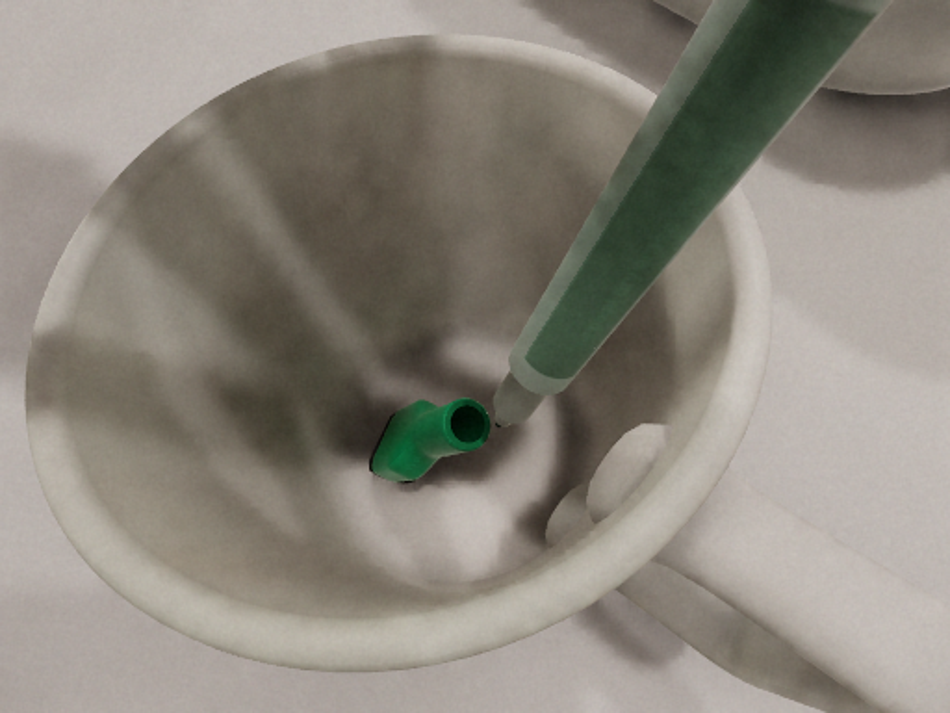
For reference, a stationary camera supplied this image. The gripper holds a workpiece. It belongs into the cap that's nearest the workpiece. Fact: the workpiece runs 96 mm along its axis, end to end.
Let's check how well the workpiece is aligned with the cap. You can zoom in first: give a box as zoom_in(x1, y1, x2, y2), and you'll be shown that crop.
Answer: zoom_in(410, 300, 620, 510)
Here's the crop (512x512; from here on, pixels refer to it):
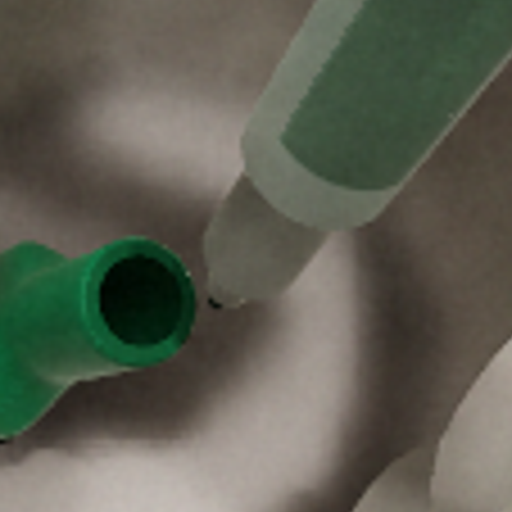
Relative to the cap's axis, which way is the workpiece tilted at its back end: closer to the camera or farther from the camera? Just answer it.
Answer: Closer
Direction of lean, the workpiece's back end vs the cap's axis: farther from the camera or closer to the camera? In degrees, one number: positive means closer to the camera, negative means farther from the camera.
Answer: 4
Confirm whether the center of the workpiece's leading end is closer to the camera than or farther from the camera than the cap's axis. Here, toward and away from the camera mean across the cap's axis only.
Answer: Farther
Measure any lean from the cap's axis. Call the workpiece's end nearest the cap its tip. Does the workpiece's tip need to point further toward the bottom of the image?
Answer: No
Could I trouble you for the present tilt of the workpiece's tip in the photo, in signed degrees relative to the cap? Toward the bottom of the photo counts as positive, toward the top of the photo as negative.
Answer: +19°
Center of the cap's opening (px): (141, 300)
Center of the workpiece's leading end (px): (215, 304)
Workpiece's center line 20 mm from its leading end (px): (309, 170)
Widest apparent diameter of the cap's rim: 92 px
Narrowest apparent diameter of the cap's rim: 83 px
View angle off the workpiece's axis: 30 degrees
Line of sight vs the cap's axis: 26 degrees
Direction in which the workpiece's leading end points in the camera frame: [-0.26, 0.52, 0.82]
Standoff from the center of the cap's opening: 7.1 mm
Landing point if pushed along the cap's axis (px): (173, 315)
